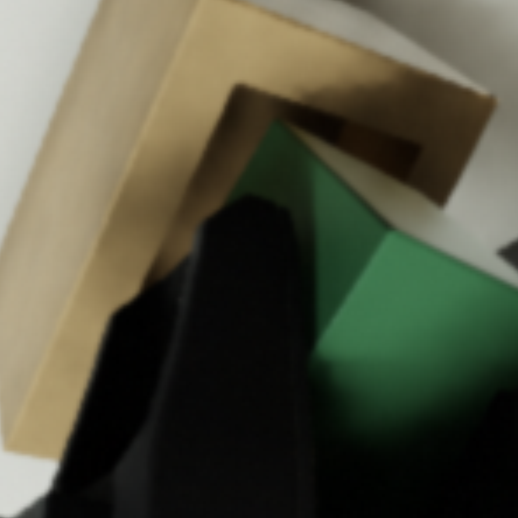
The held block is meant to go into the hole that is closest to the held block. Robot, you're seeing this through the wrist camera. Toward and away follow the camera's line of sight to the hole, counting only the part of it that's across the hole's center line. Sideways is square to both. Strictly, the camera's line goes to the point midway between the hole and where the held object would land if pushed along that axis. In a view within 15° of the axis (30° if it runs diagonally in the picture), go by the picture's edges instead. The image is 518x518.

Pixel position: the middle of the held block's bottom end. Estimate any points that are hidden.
(278, 273)

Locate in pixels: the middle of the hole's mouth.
(268, 252)

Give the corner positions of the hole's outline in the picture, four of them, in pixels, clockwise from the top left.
(235, 80), (424, 145), (294, 387), (110, 352)

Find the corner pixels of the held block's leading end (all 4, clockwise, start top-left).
(274, 114), (421, 192), (282, 408), (130, 351)

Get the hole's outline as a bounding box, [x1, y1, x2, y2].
[110, 80, 424, 387]

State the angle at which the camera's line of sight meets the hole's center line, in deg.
37

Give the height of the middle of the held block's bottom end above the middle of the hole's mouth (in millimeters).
4.8

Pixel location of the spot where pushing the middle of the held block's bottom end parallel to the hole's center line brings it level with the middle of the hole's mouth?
(267, 256)

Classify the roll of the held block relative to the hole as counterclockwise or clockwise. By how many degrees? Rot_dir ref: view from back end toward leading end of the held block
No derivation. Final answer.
8° clockwise

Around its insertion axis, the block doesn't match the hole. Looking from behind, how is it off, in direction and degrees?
Clockwise by 8°

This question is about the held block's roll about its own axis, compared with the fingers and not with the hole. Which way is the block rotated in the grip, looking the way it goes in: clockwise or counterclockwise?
clockwise

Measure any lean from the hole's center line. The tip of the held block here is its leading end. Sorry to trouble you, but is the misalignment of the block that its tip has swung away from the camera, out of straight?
Yes

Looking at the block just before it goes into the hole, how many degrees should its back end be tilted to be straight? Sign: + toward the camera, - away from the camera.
-7°
